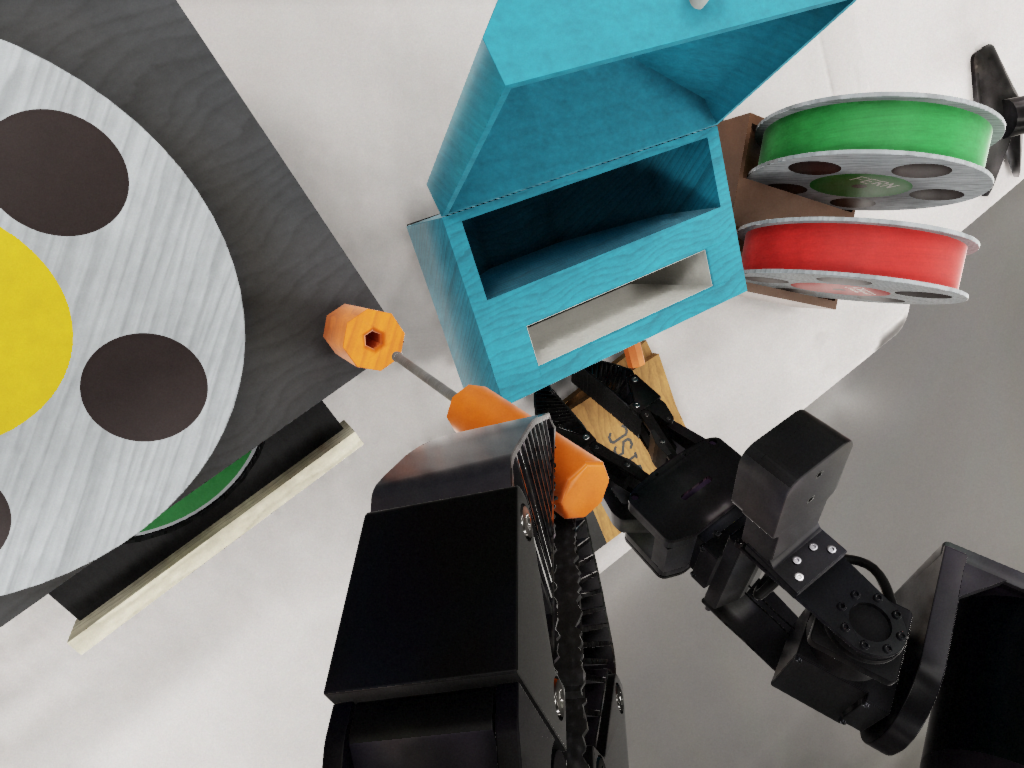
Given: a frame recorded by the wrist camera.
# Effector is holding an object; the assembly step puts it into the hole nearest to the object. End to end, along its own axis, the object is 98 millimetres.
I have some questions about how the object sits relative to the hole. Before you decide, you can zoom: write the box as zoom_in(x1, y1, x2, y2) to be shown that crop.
zoom_in(340, 290, 450, 400)
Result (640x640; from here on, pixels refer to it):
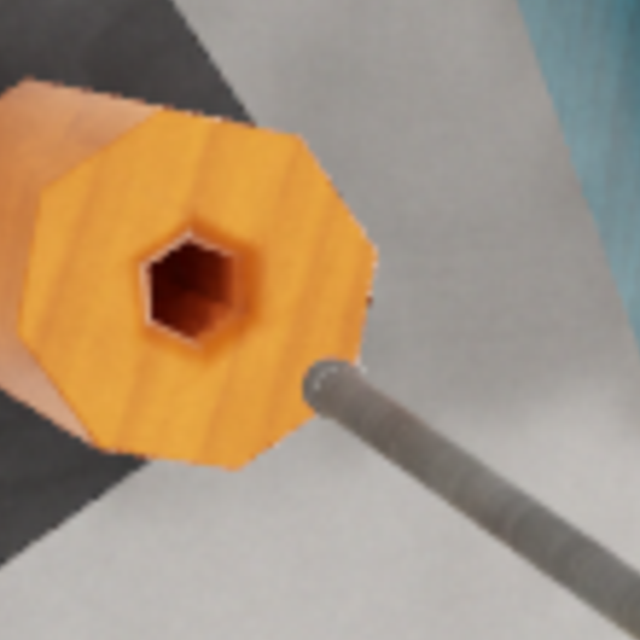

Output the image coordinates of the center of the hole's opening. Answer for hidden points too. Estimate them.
(201, 291)

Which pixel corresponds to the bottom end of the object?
(319, 378)

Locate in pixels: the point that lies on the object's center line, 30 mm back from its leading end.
(567, 555)

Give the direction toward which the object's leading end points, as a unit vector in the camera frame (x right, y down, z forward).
[-0.57, -0.34, 0.74]

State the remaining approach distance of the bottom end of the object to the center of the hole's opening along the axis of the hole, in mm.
Unclear from nearly end-on: probably 9 to 33 mm. A look from the side would settle it.

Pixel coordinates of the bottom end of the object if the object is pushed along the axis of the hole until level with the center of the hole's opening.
(222, 336)

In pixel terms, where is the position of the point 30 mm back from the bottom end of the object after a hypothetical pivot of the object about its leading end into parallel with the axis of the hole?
(477, 447)

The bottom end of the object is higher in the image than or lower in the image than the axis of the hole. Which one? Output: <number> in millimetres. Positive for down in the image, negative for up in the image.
+2.9

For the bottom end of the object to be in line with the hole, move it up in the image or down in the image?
Up

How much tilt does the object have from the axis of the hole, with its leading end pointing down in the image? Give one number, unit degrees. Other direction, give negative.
-11.9

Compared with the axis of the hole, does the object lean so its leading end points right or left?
Left

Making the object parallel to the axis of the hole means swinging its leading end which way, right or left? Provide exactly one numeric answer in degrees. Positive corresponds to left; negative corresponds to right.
-9.7
